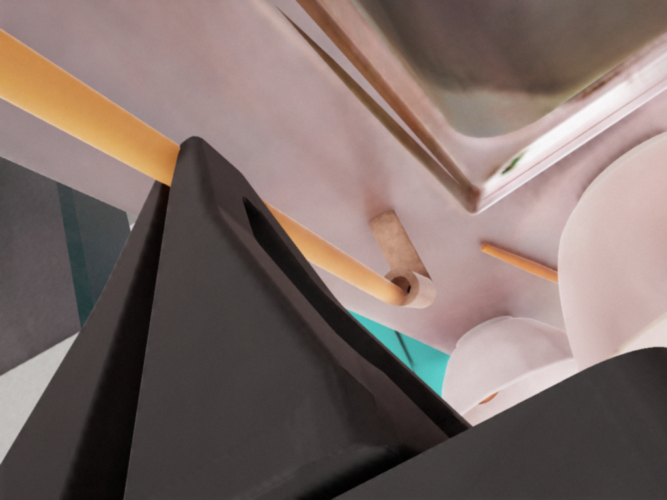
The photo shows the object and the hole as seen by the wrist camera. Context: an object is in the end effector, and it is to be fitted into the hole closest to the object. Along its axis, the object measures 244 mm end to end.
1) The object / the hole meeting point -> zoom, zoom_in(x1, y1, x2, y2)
zoom_in(350, 250, 450, 350)
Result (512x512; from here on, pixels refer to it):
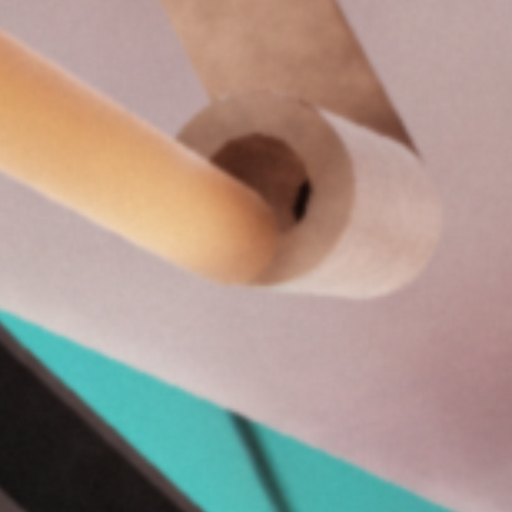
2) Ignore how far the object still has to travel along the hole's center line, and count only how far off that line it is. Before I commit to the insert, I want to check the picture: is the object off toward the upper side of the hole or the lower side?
It's off toward the lower side in the picture.
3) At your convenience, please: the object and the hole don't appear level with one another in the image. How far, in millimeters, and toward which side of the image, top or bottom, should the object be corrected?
Toward the top, 3.5 mm
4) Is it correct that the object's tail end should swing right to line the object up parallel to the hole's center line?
yes
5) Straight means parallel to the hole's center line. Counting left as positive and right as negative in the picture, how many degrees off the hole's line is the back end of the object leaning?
7°
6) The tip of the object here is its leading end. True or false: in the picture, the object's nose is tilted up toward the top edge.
False
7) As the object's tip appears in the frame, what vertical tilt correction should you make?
Tip tilted up
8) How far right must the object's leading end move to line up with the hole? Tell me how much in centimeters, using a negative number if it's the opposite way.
0.13
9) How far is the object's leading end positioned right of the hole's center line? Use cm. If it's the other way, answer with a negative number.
-0.13
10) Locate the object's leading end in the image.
(234, 238)
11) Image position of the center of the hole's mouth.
(255, 188)
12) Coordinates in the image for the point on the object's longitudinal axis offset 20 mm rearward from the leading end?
(140, 183)
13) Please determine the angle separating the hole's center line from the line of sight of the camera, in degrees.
11
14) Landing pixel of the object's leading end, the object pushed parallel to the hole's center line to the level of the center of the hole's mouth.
(237, 239)
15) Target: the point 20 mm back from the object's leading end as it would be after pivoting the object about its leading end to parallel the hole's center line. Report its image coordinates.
(173, 228)
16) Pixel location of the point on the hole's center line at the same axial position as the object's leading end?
(252, 187)
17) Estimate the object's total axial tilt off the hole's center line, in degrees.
11
